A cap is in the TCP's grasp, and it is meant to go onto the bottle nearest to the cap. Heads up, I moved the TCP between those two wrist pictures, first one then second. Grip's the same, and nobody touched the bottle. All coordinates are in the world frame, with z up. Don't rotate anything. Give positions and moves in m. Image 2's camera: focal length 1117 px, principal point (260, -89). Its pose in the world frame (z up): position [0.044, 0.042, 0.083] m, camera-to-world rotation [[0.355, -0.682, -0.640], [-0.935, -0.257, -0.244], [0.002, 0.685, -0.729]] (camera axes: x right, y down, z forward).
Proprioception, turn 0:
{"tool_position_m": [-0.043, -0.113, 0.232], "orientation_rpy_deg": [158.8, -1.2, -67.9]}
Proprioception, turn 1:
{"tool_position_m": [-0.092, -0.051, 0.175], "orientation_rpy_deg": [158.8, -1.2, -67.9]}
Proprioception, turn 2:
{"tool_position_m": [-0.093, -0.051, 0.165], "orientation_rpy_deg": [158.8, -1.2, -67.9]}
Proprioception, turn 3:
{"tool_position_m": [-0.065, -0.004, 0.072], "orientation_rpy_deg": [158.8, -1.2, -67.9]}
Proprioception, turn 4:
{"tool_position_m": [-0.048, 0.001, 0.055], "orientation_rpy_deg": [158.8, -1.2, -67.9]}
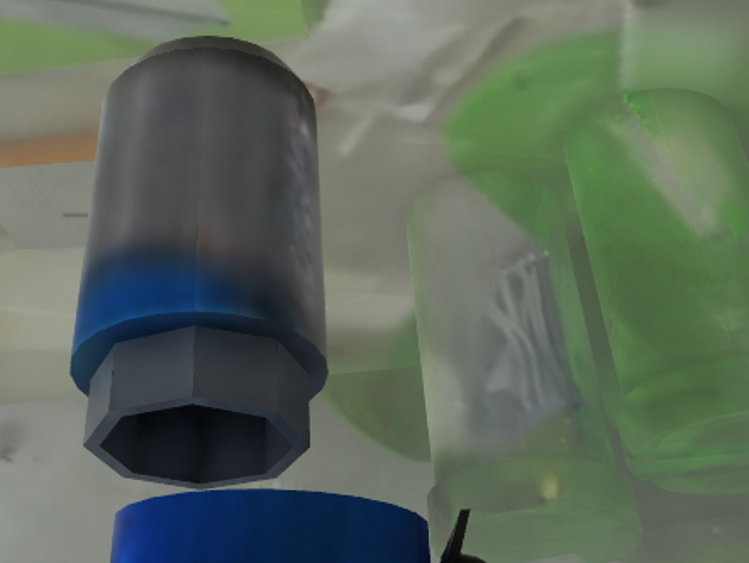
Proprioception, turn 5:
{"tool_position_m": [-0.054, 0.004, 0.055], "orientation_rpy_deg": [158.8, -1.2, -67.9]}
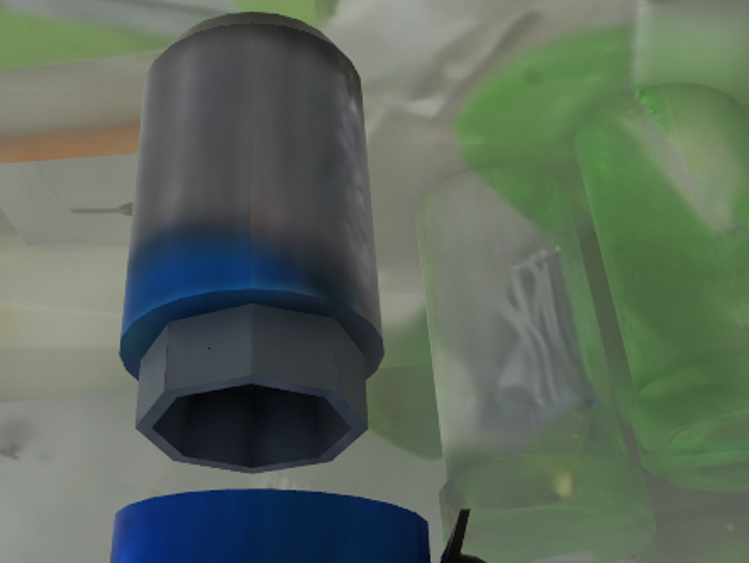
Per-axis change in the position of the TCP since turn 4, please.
[-0.006, 0.003, 0.000]
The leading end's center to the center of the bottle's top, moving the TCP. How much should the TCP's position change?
[-0.003, 0.001, -0.009]
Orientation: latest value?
[158.8, -1.2, -67.9]
